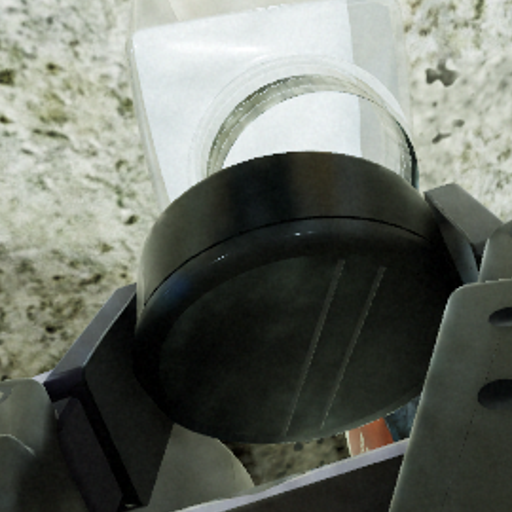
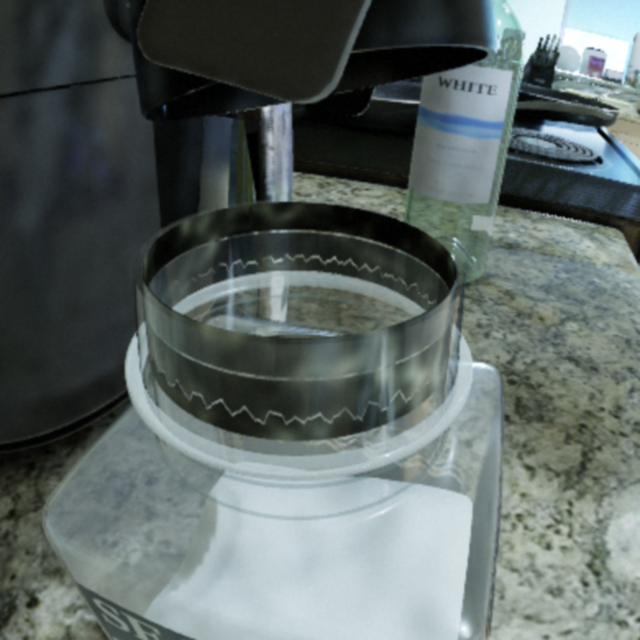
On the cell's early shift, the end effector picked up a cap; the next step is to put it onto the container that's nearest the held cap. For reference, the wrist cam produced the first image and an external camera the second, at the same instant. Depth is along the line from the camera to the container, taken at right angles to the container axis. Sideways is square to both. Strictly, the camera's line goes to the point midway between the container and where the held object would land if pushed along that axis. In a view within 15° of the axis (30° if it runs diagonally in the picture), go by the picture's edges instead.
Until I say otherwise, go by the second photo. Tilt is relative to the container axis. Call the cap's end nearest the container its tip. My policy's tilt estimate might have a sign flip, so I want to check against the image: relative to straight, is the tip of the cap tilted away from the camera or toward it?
The tip is tilted toward the camera.
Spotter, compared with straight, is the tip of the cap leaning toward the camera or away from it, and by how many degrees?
Toward the camera, 13°
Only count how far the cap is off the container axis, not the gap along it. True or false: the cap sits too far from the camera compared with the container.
True
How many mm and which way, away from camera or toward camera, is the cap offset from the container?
12.6 mm away from the camera.
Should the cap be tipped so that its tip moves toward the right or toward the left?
Its tip should move toward the left.
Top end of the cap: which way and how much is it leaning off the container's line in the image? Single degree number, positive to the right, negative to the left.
-14°
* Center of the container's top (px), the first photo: (322, 194)
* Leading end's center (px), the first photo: (293, 268)
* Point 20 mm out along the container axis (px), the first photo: (349, 232)
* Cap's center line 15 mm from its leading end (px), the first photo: (305, 334)
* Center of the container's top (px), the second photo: (300, 252)
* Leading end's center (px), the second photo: (320, 82)
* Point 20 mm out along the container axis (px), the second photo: (308, 114)
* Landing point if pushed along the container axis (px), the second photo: (309, 222)
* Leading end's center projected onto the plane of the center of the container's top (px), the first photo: (270, 218)
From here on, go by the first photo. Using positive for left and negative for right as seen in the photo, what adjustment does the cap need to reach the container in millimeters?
-12.6 mm
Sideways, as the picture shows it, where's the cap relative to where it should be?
Too far left
